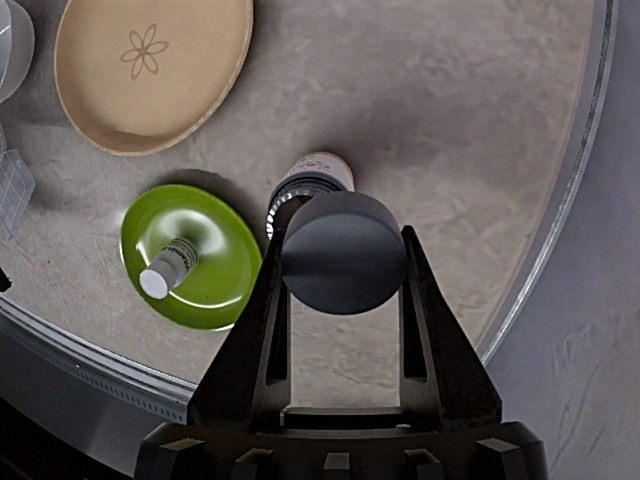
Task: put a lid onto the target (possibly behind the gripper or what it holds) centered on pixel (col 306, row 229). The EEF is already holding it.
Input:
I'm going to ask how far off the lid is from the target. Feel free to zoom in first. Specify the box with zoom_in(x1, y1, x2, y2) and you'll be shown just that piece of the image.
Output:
zoom_in(200, 110, 490, 400)
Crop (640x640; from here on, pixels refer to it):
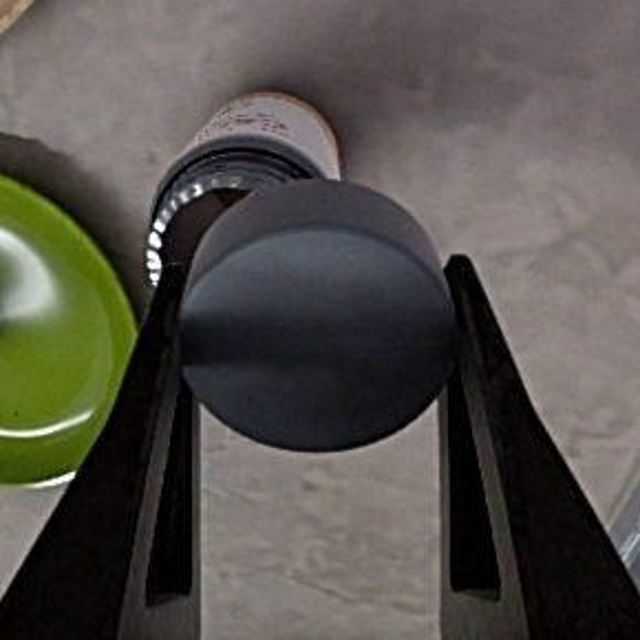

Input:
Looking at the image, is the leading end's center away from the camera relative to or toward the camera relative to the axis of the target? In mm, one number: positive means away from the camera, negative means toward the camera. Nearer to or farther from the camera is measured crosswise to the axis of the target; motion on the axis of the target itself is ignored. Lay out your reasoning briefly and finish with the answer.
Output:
Leading end at [316, 297], target at [235, 263]
Gap along the axis ≈ 24.7 mm
Pushed straight on, it lands at [317, 252]
Its miss has a component of 25.8 px toward the camera
Scale that way ≈ 4.15 px/mm
Offset = 25.8 / 4.15 = 6.2 mm
=> -6.2

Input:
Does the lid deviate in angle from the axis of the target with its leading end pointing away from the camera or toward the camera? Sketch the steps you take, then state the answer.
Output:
If it were straight, the lid would be seen about 24° from end-on
It's seen about 32° from end-on
Its back end leans 32 - 24 = 8° away from the camera, so its leading end points toward the camera
=> toward

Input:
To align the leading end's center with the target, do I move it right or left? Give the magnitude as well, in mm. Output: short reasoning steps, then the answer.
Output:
Leading end at [316, 297], target at [235, 263]
Gap along the axis ≈ 24.7 mm
Pushed straight on, it lands at [317, 252]
Its miss has a component of 79.2 px right
Scale that way ≈ 4.45 px/mm
Offset = 79.2 / 4.45 = 17.8 mm
=> left, 17.8 mm
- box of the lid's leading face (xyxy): [189, 178, 443, 395]
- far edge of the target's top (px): [223, 342]
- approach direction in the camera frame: [0.08, -0.40, 0.92]
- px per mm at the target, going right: 4.4
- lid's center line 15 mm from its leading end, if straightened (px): [315, 333]
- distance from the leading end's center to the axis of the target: 18.8 mm
